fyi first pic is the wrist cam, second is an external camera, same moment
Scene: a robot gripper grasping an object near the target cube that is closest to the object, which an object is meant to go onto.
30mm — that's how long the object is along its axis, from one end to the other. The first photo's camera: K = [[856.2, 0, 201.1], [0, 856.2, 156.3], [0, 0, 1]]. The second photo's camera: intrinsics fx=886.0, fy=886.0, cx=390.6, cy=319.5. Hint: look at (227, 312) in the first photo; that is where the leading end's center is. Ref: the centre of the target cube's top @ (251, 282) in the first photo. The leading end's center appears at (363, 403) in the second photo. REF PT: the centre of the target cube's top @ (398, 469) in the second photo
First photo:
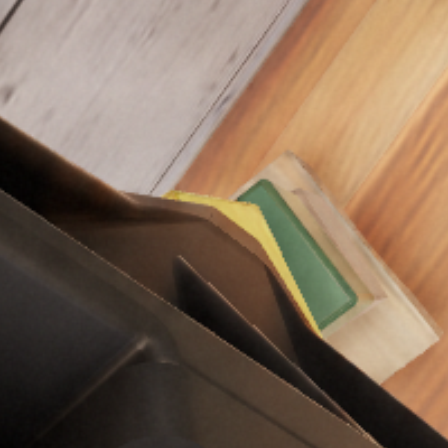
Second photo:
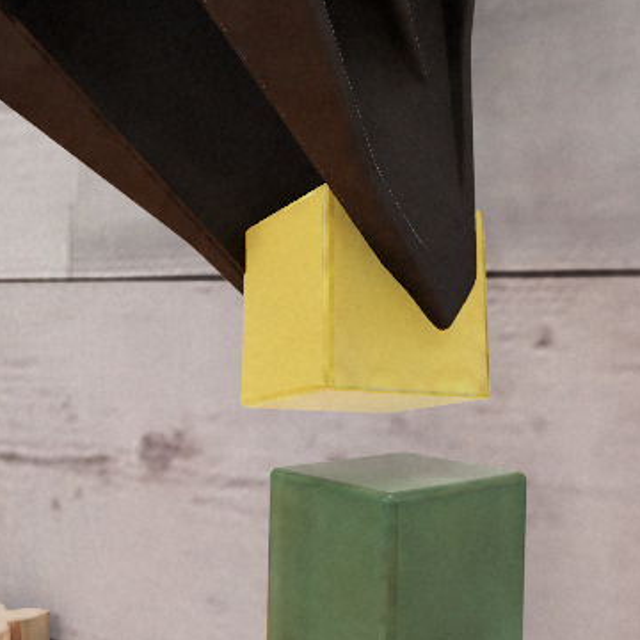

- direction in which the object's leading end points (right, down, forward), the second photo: [0.02, 0.98, -0.19]
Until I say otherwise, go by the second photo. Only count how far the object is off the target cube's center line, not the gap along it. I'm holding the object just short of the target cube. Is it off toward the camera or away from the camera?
It's off away from the camera.
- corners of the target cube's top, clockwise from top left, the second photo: (265, 466), (404, 449), (531, 472), (390, 495)
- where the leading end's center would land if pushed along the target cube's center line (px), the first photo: (241, 311)
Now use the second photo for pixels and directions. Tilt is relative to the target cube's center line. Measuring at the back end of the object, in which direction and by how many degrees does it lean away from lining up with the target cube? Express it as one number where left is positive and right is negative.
+2°
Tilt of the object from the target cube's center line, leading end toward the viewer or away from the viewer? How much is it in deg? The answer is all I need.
toward, 11 degrees
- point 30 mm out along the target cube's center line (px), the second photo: (401, 275)
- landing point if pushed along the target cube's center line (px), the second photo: (362, 467)
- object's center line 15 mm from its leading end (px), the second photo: (362, 309)
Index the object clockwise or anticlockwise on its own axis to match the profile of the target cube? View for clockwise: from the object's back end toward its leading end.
anticlockwise
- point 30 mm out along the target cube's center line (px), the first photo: (204, 280)
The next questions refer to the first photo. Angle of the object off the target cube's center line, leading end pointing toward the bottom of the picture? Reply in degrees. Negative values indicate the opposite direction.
-1
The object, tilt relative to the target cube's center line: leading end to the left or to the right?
right
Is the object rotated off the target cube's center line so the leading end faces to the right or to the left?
right
